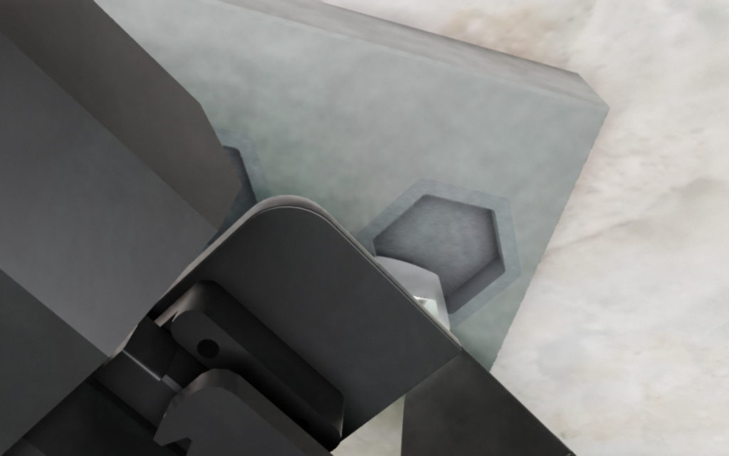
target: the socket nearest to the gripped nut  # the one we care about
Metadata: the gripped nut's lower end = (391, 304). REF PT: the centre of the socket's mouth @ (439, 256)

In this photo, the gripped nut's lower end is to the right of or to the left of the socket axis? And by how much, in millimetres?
Left, 12.2 mm
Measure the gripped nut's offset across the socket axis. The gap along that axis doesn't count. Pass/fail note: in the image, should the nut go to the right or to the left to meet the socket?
To the right
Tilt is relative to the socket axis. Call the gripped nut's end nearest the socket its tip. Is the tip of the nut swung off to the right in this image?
Yes.
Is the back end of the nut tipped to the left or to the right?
left
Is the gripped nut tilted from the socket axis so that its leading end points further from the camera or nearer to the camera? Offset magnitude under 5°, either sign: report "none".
none
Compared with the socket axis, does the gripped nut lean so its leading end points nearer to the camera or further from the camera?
Further
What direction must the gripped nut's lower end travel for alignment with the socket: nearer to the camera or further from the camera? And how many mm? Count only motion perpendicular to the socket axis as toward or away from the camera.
Nearer, 7.6 mm
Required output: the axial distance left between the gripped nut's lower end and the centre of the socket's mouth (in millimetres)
3.7 mm
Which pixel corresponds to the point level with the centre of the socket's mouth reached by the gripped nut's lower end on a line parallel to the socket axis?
(390, 295)
